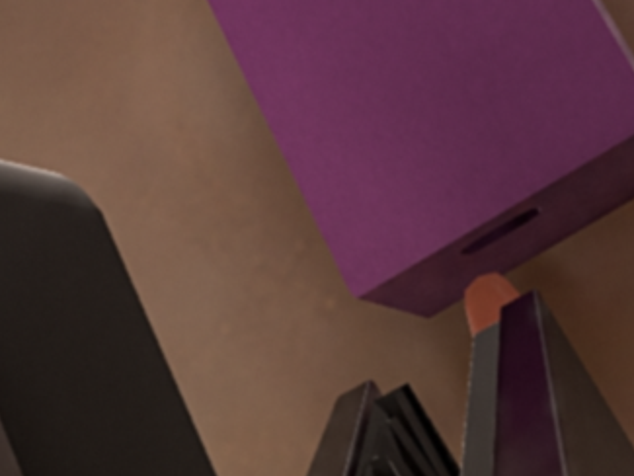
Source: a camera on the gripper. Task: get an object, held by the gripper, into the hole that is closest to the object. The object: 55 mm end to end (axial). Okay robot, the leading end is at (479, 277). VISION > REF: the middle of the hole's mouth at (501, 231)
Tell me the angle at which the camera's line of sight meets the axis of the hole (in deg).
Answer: 76.0 deg

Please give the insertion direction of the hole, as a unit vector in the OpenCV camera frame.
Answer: [-0.44, -0.83, 0.35]

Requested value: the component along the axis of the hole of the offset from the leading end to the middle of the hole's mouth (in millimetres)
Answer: 2 mm

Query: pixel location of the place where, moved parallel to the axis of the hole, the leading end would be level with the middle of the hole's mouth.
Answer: (472, 263)

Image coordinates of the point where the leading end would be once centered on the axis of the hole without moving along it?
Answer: (508, 246)

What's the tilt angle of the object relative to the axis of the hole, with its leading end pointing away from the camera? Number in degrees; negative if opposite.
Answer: 10.1

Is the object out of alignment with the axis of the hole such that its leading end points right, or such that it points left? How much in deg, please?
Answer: Right, 0.7 deg

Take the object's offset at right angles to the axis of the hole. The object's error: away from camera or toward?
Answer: Away from the camera.

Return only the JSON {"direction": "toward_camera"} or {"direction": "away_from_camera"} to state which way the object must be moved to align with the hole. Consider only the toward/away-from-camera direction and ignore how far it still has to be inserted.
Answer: {"direction": "toward_camera"}
